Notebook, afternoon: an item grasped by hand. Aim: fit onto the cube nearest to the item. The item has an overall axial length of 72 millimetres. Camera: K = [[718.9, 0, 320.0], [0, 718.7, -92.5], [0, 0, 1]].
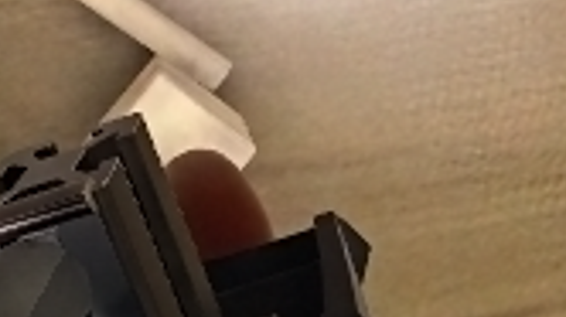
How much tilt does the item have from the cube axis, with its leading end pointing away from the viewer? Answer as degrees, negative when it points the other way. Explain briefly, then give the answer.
If it were straight, the item would be seen about 20° from end-on
It's seen about 26° from end-on
Its rear end leans 26 - 20 = 6° away from the viewer, so its leading end points toward the viewer
Final answer: -6
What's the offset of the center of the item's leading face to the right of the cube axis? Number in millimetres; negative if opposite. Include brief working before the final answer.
Leading end at [195, 190], cube at [165, 167]
Gap along the axis ≈ 19.4 mm
Pushed straight on, it lands at [190, 159]
Its miss has a component of 25.6 px to the right
Scale that way ≈ 4.65 px/mm
Offset = 25.6 / 4.65 = 5.5 mm
Final answer: 5.5
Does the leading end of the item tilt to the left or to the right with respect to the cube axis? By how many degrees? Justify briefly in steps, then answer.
Leading end at [195, 190]
20 mm back along its center line: [217, 239]
If it were straight, that would be at [202, 232]
The difference has a component of 14.2 px to the right
At about 6.04 px/mm, that's 14.2 / 6.04 = 2.4 mm
Its rear end leans asin(2.4 / 20) = 7° that way, so its leading end points to the left
Final answer: left, 7 deg
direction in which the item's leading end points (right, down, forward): [-0.35, -0.05, 0.93]
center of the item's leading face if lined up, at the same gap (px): [167, 199]
